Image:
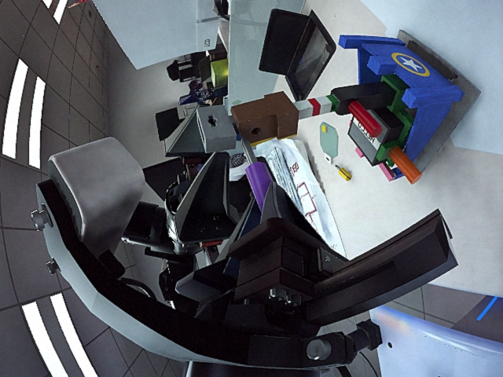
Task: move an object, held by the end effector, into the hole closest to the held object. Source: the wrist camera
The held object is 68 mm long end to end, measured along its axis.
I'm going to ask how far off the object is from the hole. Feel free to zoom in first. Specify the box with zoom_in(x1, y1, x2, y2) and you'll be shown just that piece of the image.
zoom_in(190, 120, 290, 220)
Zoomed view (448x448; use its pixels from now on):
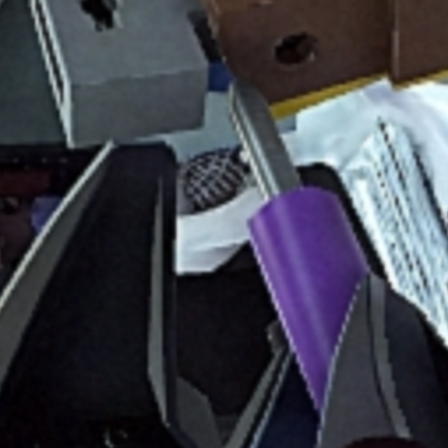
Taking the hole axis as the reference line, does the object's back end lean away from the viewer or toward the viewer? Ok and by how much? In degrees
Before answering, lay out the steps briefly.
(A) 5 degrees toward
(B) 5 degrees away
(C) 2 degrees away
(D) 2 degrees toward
If it were straight, the object would be seen about 46° from end-on
It's seen about 51° from end-on
Its back end leans 51 - 46 = 5° away from the viewer, so its leading end points toward the viewer
So: B
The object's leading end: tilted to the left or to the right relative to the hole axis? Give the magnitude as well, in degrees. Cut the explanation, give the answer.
Right, 1 degree
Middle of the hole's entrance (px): (295, 52)
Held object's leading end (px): (237, 84)
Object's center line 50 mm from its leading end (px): (335, 318)
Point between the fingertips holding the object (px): (356, 331)
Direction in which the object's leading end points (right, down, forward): [-0.32, -0.83, 0.46]
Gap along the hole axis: 4.3 mm
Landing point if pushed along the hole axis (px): (230, 68)
